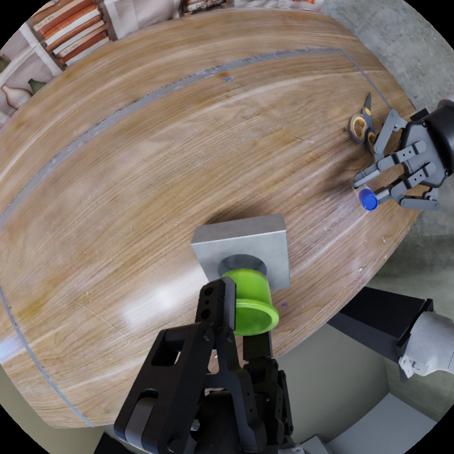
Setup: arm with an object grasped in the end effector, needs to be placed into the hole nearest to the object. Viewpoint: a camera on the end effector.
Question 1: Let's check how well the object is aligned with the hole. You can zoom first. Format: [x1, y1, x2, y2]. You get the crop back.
[180, 210, 320, 350]
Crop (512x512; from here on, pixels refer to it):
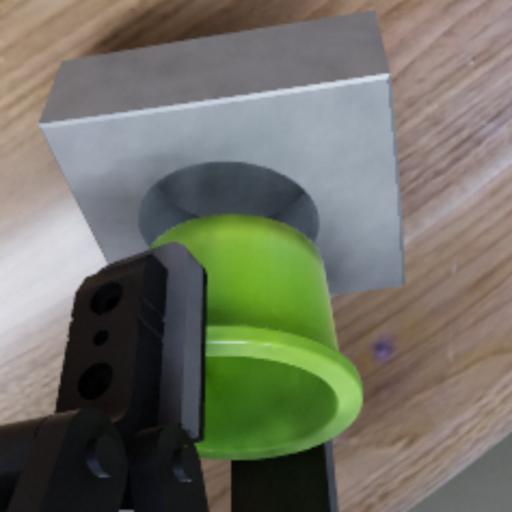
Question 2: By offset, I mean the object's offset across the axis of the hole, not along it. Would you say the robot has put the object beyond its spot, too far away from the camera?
No
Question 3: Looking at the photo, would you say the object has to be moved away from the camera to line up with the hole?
Yes
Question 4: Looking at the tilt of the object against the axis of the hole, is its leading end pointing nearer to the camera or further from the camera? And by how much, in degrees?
0°
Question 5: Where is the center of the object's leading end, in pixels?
x=233, y=272
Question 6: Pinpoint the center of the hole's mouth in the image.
x=228, y=226
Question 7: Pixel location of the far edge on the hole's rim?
x=225, y=280
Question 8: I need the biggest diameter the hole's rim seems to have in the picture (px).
182 px
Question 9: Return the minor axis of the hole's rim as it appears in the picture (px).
118 px
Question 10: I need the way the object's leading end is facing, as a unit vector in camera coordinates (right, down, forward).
[0.08, -0.58, 0.81]
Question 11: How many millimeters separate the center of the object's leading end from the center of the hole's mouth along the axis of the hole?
16.1 mm
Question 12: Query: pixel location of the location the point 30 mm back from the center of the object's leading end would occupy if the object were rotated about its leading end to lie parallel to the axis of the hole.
x=226, y=389
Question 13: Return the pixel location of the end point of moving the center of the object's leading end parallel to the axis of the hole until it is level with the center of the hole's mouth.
x=236, y=218
